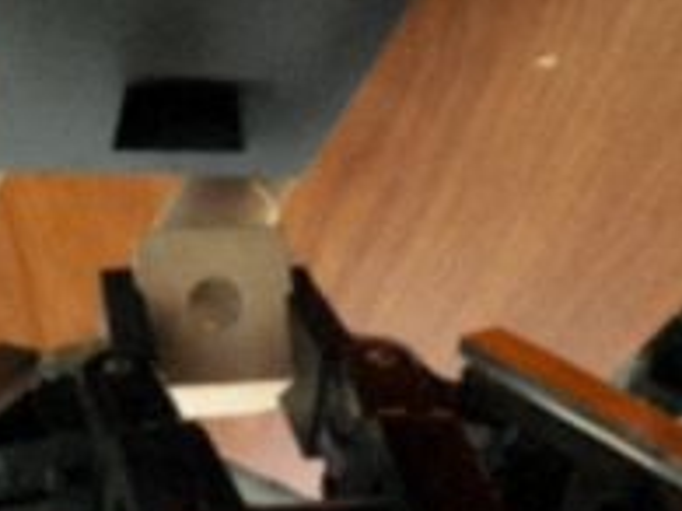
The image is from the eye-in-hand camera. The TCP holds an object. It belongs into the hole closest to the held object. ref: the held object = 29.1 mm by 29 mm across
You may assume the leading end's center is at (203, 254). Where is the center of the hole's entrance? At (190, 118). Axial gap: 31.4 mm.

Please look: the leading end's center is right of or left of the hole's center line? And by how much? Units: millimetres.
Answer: right, 0.3 mm
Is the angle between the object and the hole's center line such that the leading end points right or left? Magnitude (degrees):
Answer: left, 0.4°
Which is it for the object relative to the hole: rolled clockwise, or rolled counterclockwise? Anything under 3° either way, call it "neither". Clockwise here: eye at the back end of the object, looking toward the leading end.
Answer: counterclockwise
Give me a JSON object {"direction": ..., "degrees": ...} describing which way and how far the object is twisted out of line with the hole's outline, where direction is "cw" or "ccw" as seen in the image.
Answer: {"direction": "ccw", "degrees": 7.2}
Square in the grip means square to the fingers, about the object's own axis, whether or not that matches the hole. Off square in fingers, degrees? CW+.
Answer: -4.7°
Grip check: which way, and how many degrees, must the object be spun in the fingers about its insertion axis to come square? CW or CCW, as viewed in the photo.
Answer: CW 4.7°
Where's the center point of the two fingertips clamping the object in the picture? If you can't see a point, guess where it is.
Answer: (199, 311)
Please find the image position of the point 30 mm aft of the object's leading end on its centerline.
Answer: (214, 400)
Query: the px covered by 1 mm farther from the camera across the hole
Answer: 2.3
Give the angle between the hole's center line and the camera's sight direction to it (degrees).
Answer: 59.6°
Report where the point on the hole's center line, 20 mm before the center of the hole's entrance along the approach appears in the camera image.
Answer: (198, 201)
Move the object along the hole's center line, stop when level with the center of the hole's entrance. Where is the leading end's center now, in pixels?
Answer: (192, 119)
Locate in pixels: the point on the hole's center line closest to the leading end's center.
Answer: (202, 253)
